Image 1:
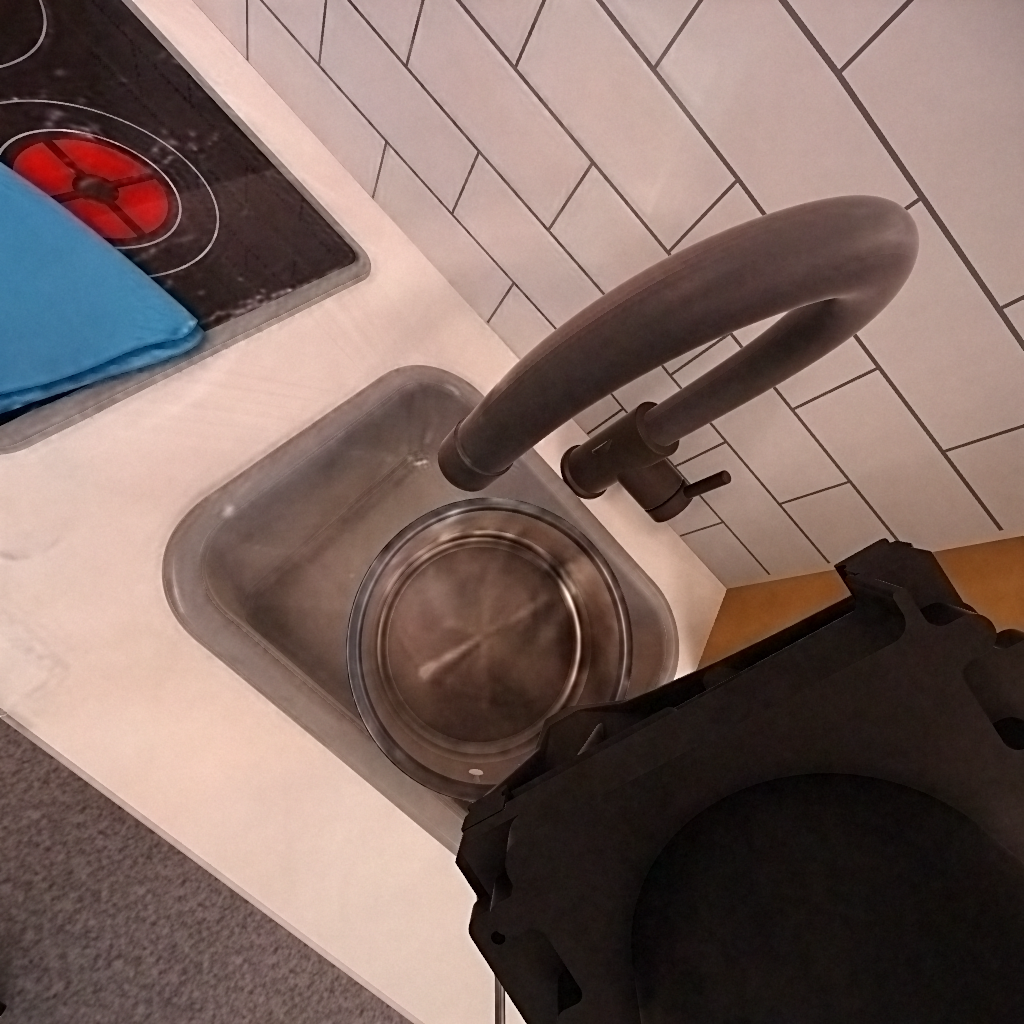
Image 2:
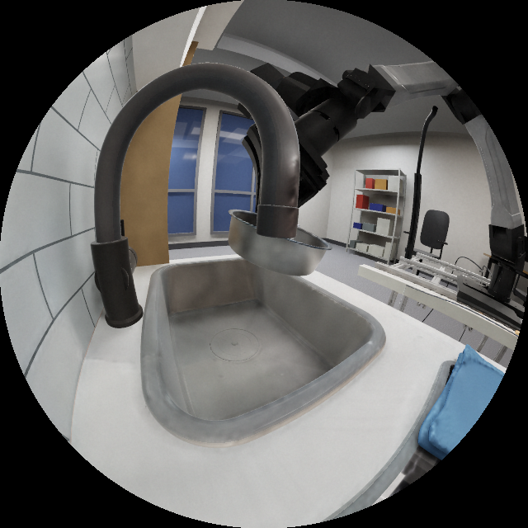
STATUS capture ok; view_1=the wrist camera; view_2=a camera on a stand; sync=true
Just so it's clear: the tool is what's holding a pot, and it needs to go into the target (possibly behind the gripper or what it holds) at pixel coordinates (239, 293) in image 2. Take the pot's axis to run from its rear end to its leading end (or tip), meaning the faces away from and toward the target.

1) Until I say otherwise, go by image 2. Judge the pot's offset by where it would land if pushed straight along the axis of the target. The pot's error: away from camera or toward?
Away from the camera.
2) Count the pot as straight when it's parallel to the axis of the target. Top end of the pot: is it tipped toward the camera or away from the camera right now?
toward
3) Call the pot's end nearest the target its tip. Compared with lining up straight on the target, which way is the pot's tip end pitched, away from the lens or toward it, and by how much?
Away from the lens, 4°
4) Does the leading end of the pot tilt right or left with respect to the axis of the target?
left
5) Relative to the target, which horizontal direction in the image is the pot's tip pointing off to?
Left
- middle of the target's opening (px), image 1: (491, 601)
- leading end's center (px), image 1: (484, 638)
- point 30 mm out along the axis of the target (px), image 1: (521, 592)
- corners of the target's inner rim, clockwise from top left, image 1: (158, 561), (435, 360), (684, 624), (563, 908)
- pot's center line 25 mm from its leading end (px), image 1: (497, 635)
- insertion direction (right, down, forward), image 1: [-0.48, 0.30, 0.82]
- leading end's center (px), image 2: (271, 255)
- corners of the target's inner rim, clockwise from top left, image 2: (157, 266), (258, 256), (386, 327), (169, 435)
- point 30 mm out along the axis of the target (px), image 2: (240, 264)
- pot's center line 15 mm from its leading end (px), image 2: (276, 240)
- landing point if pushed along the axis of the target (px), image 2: (268, 290)
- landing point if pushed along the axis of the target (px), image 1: (450, 643)
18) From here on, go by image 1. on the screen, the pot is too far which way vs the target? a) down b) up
a
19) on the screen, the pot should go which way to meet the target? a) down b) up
b
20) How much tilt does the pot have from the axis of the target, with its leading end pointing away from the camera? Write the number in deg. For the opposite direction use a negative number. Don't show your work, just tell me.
15
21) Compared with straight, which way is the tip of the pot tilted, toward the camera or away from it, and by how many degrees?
Away from the camera, 15°
